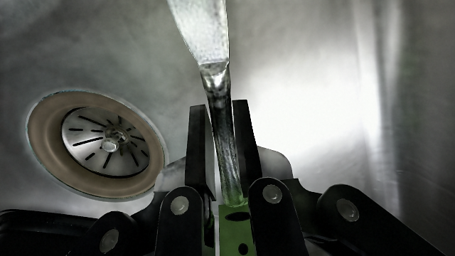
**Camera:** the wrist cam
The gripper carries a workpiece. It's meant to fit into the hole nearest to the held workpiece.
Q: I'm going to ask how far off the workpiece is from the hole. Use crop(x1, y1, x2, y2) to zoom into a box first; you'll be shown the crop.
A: crop(180, 140, 280, 240)
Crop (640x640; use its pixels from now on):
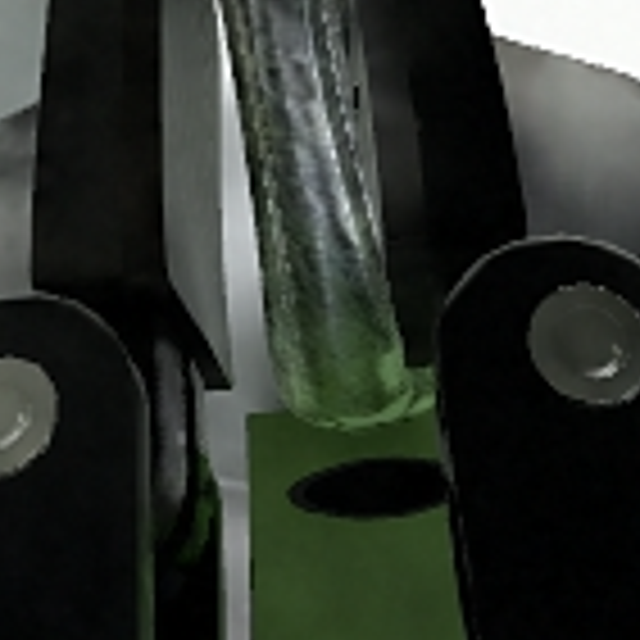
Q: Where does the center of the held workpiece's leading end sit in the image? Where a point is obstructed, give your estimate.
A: (368, 424)
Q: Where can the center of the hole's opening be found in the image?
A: (383, 487)
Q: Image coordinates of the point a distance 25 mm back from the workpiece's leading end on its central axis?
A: (352, 334)
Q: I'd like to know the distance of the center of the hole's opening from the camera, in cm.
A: 18.3 cm
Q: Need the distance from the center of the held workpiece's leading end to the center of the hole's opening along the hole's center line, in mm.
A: 15.9 mm
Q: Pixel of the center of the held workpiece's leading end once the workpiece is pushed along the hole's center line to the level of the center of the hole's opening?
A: (375, 465)
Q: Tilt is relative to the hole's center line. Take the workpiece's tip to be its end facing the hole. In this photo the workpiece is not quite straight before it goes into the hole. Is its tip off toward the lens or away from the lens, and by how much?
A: Toward the lens, 3°
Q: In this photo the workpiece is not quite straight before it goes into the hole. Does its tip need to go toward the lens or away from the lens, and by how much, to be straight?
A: Away from the lens, 3°
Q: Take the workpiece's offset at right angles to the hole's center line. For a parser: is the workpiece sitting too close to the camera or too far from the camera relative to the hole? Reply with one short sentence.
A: It is too far from the camera.
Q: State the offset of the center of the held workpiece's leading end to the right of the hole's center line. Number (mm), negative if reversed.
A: -0.7
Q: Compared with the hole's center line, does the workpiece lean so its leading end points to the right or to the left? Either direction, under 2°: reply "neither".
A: neither
